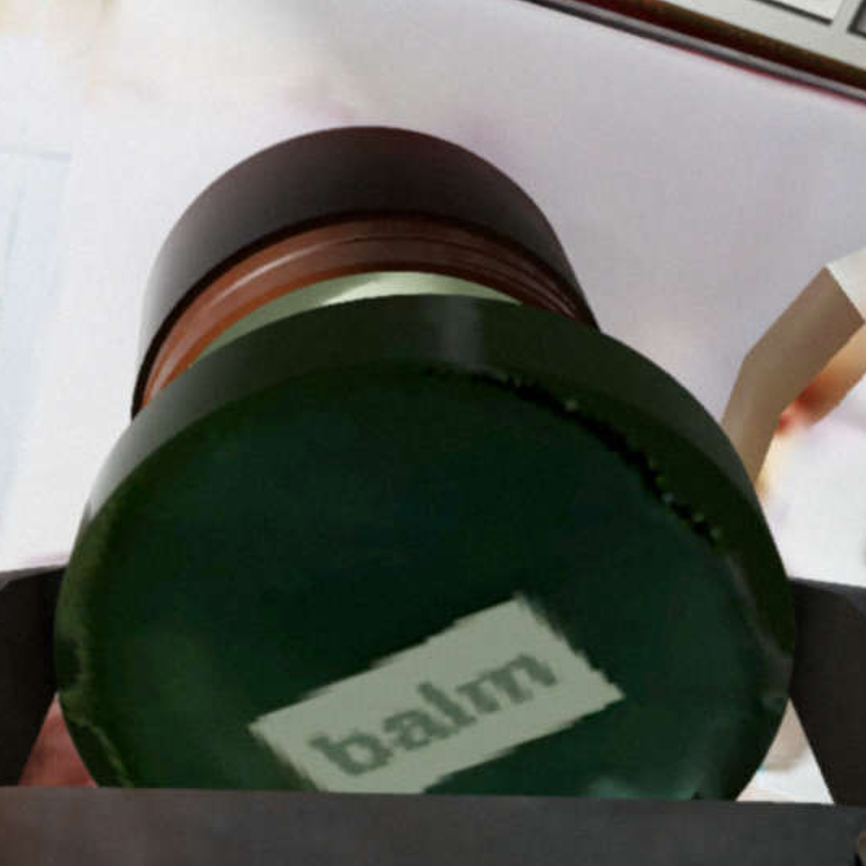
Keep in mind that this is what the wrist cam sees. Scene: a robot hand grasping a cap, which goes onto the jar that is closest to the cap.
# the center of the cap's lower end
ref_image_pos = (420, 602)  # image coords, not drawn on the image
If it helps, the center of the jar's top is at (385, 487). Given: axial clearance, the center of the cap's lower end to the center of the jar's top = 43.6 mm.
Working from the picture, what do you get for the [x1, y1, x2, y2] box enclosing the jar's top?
[135, 262, 629, 675]
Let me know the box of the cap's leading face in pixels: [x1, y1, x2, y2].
[76, 292, 766, 843]
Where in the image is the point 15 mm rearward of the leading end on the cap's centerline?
(423, 687)
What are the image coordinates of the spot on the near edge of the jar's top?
(346, 262)
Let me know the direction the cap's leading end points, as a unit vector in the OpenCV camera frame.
[0.01, -0.54, 0.84]
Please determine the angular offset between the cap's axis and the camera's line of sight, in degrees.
38.0 deg
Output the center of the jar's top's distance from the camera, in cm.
21.6 cm
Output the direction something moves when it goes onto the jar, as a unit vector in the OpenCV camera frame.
[-0.08, -0.54, 0.84]
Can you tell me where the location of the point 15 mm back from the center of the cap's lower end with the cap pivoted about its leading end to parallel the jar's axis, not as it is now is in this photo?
(435, 687)
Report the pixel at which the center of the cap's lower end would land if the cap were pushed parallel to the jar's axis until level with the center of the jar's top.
(386, 414)
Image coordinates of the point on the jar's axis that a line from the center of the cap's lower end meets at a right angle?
(417, 683)
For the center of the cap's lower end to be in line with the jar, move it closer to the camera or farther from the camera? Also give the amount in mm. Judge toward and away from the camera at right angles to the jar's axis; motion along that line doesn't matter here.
Farther, 12.3 mm
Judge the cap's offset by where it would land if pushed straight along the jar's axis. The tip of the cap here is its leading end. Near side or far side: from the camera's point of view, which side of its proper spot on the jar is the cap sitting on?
Near side
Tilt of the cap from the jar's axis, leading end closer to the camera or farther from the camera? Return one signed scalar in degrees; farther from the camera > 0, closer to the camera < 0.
+0.9
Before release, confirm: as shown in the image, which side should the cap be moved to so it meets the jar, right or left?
Left
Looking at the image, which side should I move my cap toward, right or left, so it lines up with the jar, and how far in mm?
Left, 2.0 mm
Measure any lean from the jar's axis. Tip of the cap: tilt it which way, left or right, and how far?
5.0° to the left
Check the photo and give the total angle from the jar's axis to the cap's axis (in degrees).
5.1 deg
